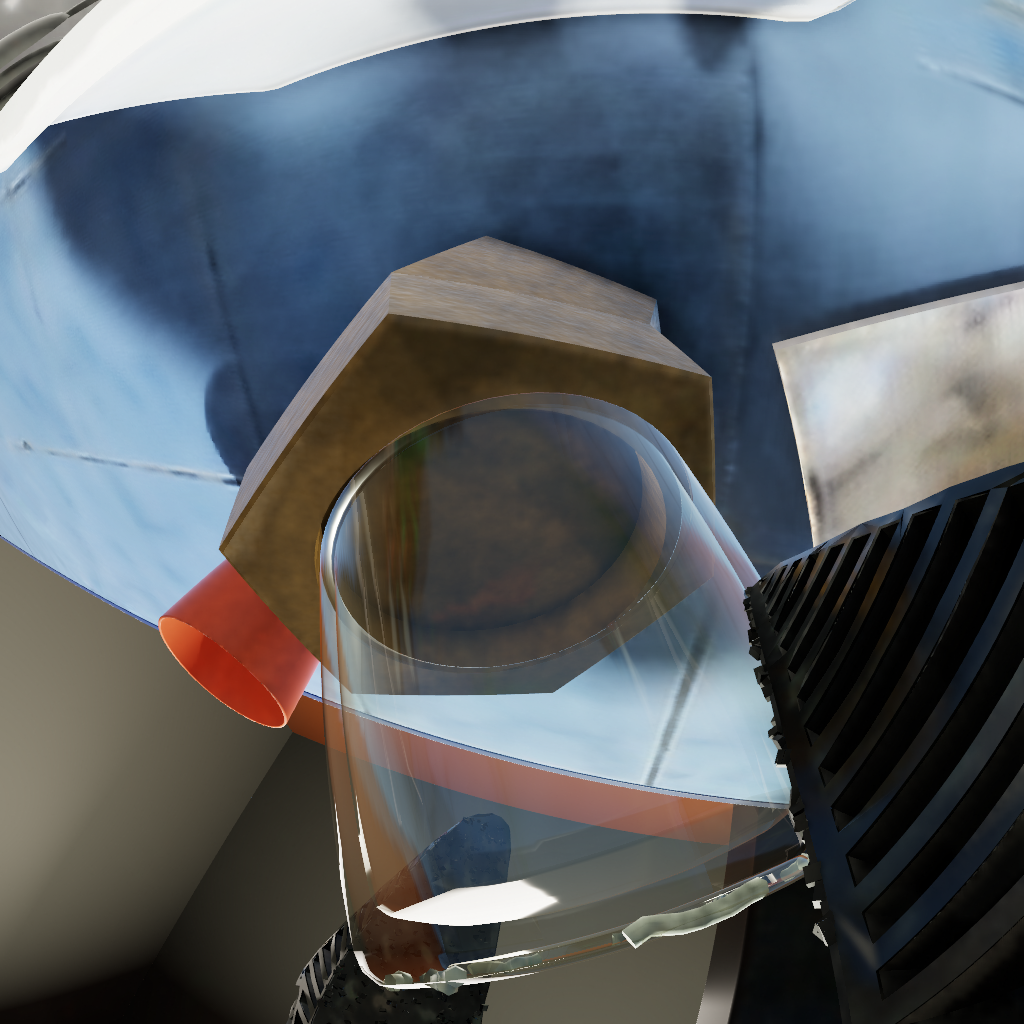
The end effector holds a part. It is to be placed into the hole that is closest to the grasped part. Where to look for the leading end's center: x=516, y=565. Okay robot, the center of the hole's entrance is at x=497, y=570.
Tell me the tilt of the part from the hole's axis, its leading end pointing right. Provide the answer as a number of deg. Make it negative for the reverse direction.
-1
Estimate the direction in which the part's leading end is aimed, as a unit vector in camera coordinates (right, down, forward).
[-0.21, -0.64, 0.74]
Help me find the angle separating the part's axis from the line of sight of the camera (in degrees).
48 degrees
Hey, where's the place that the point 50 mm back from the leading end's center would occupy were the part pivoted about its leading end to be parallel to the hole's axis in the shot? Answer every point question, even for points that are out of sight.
x=588, y=816
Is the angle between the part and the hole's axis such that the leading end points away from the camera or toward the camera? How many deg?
toward, 1 degree
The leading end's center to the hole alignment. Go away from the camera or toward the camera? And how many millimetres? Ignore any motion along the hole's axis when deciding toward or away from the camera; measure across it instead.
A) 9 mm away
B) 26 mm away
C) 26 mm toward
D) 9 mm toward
A
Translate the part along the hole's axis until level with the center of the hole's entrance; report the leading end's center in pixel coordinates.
x=508, y=535
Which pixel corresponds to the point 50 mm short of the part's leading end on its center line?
x=595, y=816
